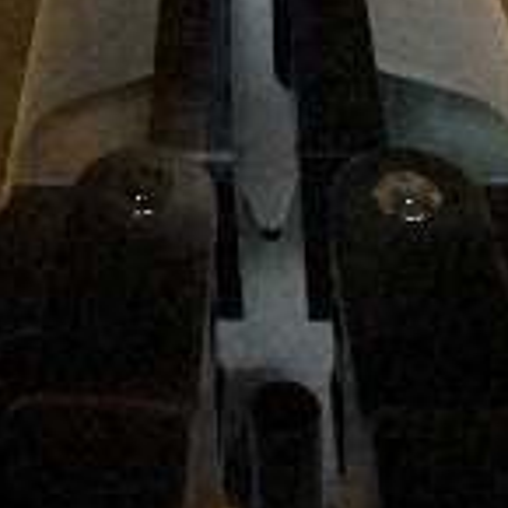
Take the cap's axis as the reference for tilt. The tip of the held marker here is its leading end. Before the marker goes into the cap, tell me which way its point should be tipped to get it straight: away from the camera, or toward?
Toward

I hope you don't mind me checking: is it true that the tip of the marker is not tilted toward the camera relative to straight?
Yes
